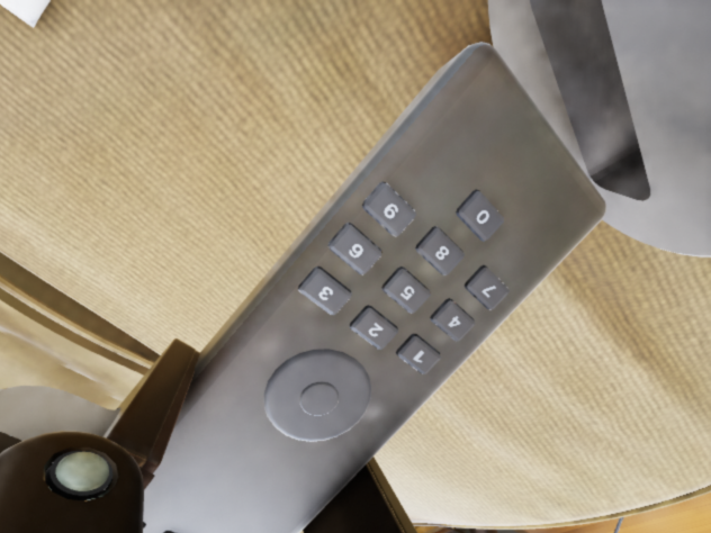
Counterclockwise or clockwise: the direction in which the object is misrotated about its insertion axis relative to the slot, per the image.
counterclockwise
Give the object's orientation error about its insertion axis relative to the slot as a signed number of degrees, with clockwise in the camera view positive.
-2°
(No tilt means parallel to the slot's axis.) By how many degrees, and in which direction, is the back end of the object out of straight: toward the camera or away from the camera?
12°, toward the camera
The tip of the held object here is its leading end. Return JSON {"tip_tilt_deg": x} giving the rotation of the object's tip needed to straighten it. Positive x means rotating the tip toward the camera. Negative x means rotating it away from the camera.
{"tip_tilt_deg": 12}
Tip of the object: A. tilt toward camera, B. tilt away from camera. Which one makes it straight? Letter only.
A
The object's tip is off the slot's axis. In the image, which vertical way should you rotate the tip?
Down
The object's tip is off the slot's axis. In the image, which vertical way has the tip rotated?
Up
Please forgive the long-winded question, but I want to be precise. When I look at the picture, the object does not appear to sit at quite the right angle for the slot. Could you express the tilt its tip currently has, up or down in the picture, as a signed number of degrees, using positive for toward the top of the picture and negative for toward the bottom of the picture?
+16°
